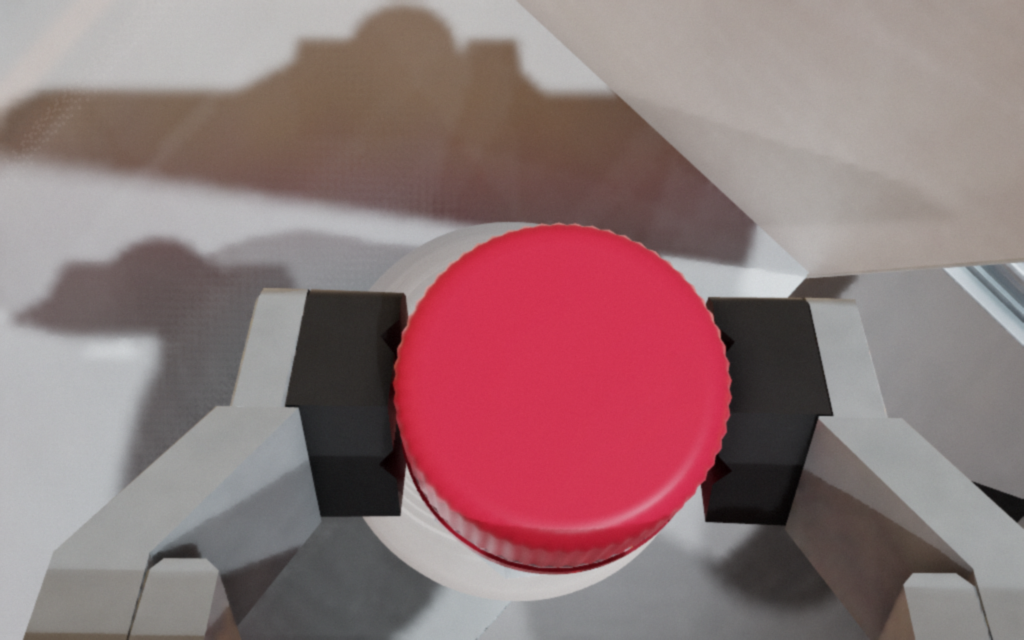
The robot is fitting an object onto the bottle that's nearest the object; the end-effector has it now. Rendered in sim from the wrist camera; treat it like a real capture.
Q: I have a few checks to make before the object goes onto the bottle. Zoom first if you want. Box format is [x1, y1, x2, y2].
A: [340, 140, 840, 640]
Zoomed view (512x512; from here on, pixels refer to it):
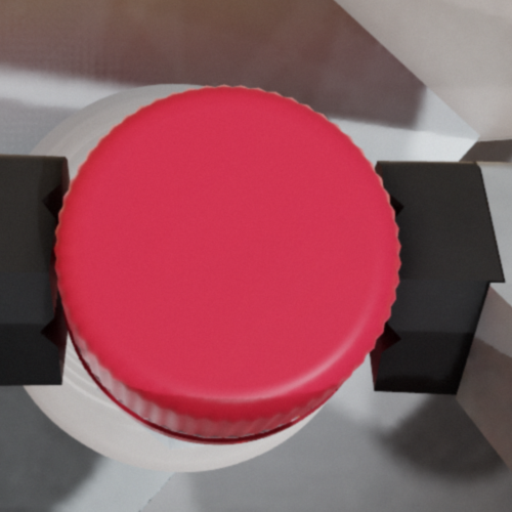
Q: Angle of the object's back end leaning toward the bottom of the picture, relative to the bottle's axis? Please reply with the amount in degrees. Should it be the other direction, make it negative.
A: -17
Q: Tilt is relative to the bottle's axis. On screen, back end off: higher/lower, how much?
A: Higher, 17°
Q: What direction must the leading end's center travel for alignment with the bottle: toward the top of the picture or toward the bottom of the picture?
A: down
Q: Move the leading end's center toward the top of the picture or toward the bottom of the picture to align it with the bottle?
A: down
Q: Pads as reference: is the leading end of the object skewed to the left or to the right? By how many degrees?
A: 2 deg left
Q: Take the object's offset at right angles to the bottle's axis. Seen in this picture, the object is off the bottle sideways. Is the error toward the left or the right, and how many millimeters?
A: Toward the right, 0.8 mm
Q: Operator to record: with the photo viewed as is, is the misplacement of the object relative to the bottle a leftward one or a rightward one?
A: Rightward
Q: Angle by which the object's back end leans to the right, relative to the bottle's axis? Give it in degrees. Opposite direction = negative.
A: -1
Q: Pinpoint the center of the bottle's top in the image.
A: (206, 331)
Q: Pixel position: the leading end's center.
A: (216, 289)
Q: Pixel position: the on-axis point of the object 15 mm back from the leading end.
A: (225, 258)
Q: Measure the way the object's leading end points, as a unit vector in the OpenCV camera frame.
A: [-0.02, 0.27, 0.96]
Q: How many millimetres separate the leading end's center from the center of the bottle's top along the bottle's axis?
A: Unclear when looking along the axis: about 0 to 12 mm. A side view would settle it.
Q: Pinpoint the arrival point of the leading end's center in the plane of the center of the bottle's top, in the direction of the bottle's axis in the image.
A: (213, 285)
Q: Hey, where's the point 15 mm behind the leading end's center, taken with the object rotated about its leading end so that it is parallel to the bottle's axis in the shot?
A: (228, 306)
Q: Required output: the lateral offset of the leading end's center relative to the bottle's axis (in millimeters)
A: 5.0
